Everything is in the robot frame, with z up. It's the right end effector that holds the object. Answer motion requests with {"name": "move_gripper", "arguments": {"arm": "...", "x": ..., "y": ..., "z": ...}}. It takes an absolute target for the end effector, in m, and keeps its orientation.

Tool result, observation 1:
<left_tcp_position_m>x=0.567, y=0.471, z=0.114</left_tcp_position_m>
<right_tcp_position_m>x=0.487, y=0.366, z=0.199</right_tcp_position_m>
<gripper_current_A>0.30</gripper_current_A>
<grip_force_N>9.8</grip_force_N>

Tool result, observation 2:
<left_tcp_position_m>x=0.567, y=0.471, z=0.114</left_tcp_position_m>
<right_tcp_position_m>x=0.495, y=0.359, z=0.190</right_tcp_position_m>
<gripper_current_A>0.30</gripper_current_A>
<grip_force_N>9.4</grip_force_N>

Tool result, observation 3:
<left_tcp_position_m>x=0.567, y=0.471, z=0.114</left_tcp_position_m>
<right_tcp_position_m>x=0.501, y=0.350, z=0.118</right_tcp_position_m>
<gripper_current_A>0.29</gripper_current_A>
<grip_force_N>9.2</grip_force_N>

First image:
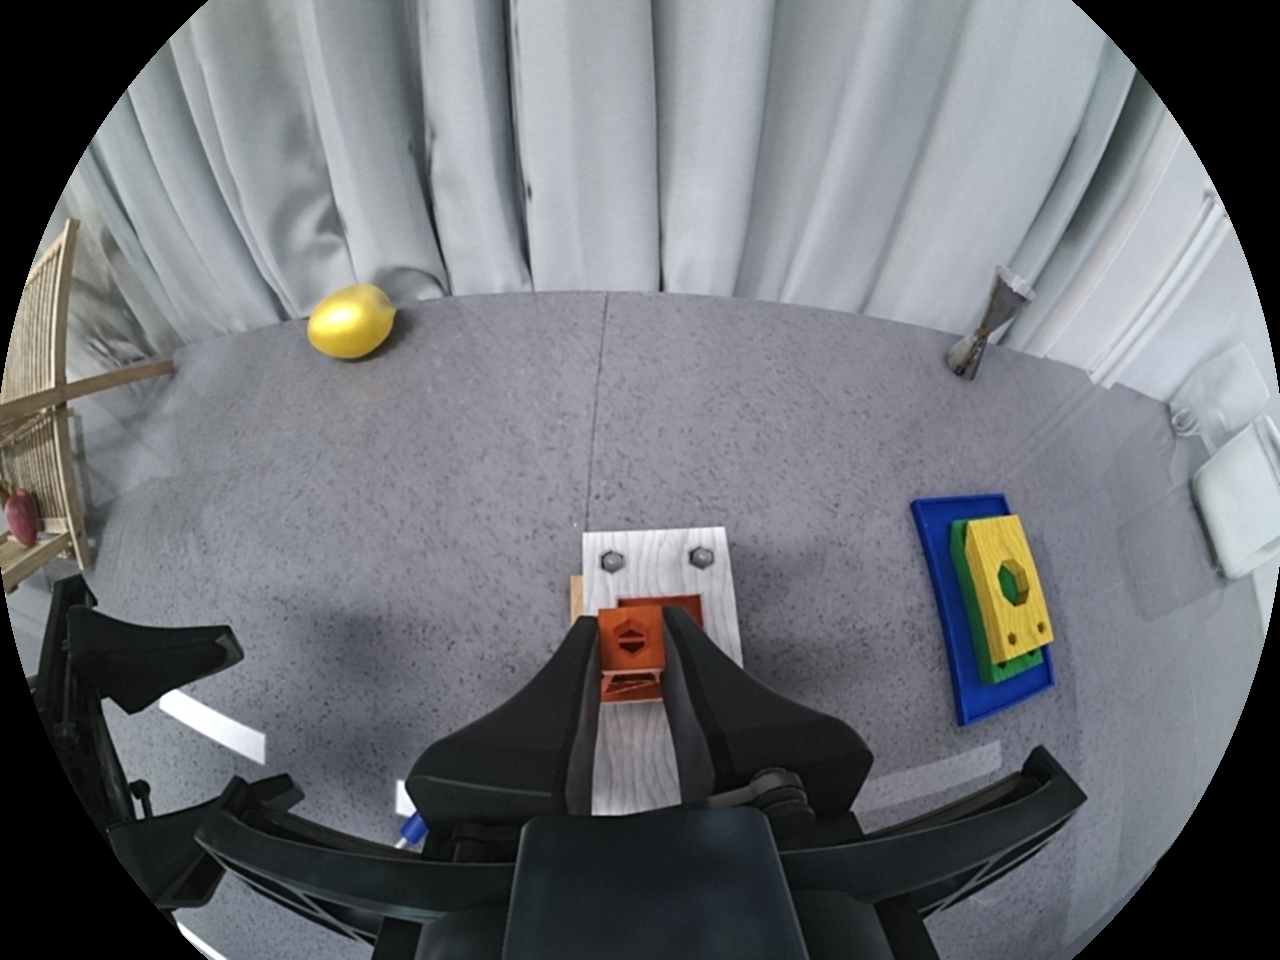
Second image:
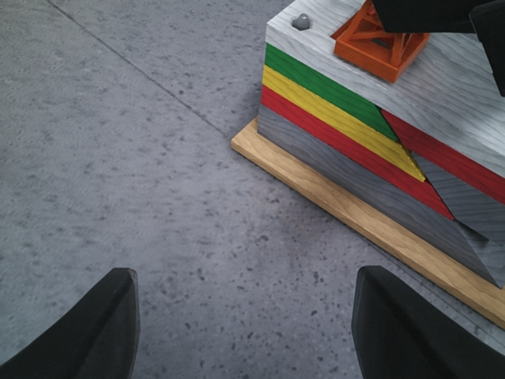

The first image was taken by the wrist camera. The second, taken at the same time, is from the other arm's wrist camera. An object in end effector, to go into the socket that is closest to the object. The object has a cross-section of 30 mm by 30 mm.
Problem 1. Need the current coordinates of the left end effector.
x=0.567, y=0.471, z=0.114

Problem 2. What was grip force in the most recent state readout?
9.2 N

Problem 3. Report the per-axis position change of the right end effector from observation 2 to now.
x=0.006, y=-0.009, z=-0.072

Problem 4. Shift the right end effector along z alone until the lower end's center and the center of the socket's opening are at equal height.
{"name": "move_gripper", "arguments": {"arm": "right", "x": 0.501, "y": 0.350, "z": 0.116}}

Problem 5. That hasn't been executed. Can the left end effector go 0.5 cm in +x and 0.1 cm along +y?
{"name": "move_gripper", "arguments": {"arm": "left", "x": 0.572, "y": 0.472, "z": 0.114}}
